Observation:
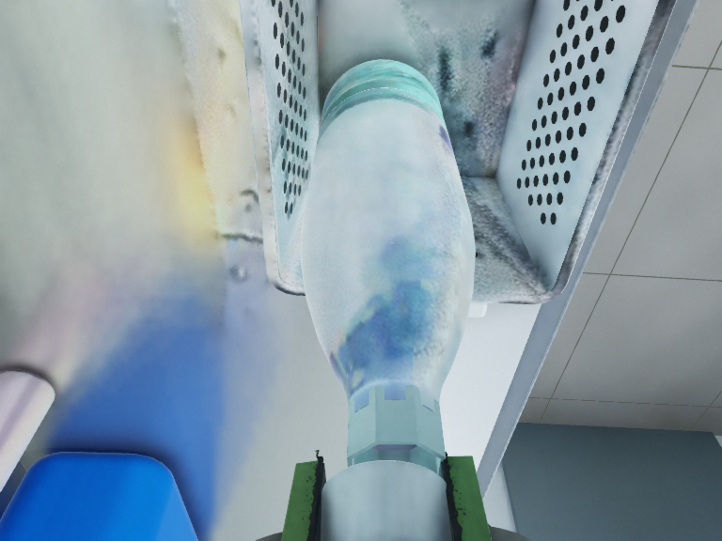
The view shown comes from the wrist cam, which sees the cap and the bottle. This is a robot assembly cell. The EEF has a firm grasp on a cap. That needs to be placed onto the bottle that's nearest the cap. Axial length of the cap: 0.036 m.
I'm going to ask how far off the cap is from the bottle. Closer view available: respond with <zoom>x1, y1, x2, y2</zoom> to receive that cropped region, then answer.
<zoom>300, 331, 510, 541</zoom>
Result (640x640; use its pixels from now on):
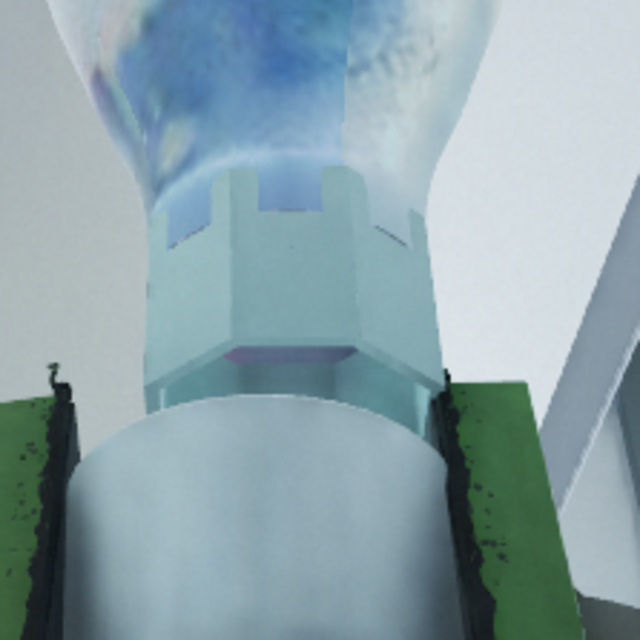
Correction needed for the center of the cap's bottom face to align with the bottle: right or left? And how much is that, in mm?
Right, 3.2 mm
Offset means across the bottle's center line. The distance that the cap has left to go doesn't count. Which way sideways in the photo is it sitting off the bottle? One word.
left
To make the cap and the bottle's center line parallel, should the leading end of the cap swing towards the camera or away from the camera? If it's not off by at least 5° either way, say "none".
none
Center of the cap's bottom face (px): (260, 490)
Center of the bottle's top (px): (292, 420)
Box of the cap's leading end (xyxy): [67, 386, 454, 579]
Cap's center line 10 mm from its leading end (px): (264, 604)
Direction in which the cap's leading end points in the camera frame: [0.01, -0.63, 0.77]
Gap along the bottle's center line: 6.8 mm
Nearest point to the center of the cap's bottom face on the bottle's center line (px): (295, 490)
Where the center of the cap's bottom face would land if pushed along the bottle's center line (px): (258, 419)
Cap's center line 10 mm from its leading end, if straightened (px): (263, 604)
